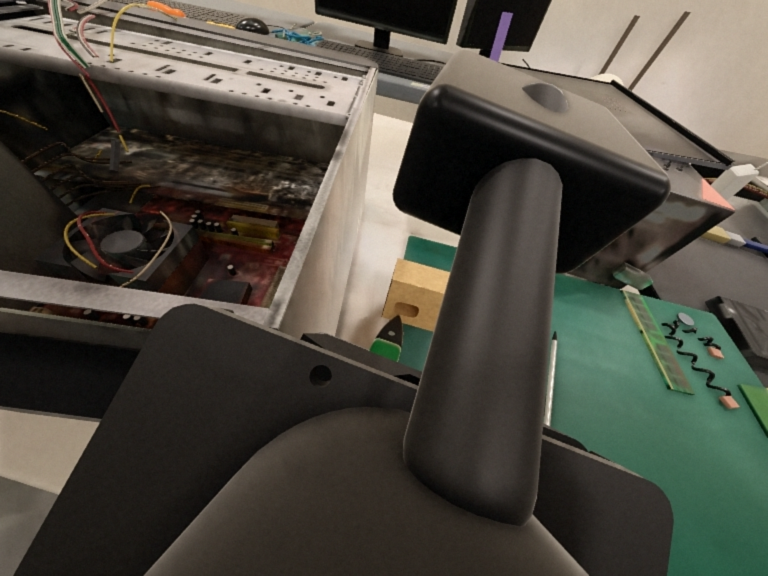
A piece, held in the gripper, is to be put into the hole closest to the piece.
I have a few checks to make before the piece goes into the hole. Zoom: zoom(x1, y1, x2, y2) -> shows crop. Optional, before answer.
zoom(350, 280, 450, 380)
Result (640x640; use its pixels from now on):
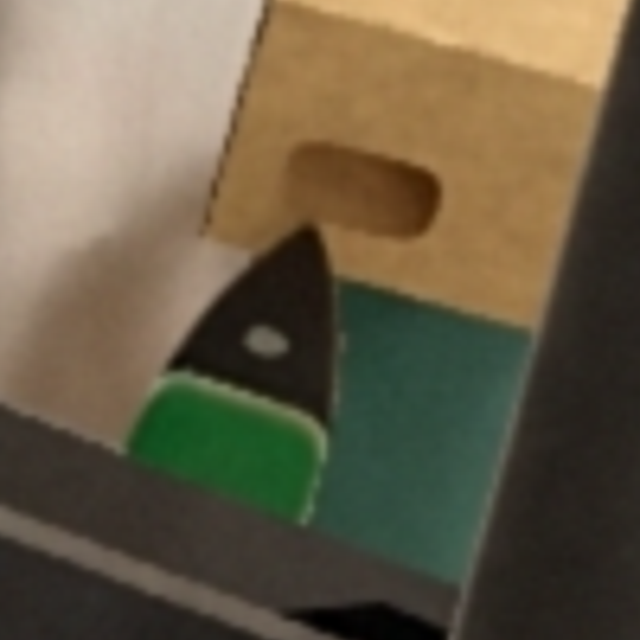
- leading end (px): (311, 232)
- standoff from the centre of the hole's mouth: 6.6 mm
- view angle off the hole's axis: 36.9°
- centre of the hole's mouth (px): (359, 192)
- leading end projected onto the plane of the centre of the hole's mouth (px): (316, 203)
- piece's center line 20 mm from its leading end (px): (275, 326)
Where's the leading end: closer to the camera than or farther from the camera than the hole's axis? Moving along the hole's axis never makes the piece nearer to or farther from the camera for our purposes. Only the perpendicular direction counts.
farther
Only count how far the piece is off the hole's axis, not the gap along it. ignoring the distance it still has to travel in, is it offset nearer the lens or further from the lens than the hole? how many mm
further from the lens, 3.1 mm
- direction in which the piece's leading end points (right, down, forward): [0.27, -0.49, 0.83]
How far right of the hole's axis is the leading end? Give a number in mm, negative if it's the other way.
-5.6
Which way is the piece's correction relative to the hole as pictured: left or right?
Right
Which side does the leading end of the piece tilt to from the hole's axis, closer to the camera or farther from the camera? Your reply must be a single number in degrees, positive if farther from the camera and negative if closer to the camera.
+0.7
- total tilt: 7.4°
